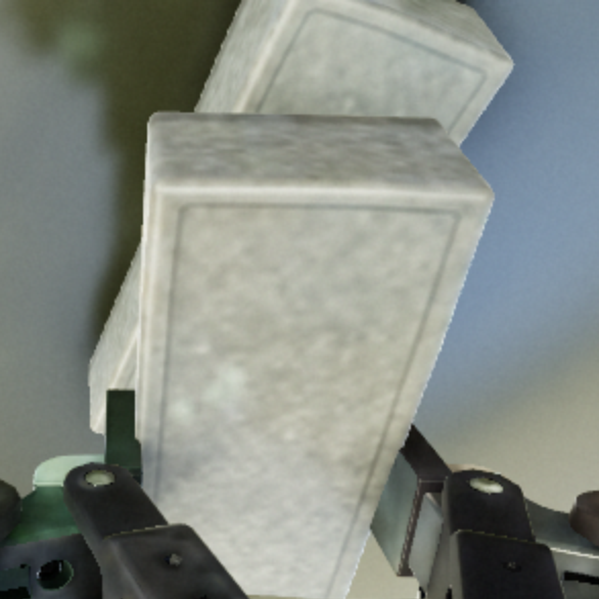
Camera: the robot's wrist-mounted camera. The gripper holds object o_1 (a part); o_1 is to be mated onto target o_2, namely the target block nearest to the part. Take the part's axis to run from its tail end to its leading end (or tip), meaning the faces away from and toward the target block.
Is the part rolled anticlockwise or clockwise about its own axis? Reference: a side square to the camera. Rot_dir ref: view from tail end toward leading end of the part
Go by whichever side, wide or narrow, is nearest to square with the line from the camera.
Clockwise
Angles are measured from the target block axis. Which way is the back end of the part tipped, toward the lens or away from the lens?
Toward the lens
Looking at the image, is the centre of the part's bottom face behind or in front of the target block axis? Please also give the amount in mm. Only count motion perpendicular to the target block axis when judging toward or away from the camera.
5 mm behind
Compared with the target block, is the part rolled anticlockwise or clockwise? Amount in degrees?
17° anticlockwise
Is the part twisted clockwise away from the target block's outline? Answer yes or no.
No
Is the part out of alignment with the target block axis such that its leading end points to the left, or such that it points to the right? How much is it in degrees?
0°
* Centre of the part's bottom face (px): (242, 398)
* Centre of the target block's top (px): (260, 286)
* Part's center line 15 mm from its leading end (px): (250, 444)
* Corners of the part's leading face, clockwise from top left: (149, 106), (440, 114), (299, 574), (123, 569)
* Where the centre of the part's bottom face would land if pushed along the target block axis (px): (227, 312)
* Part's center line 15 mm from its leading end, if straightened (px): (252, 449)
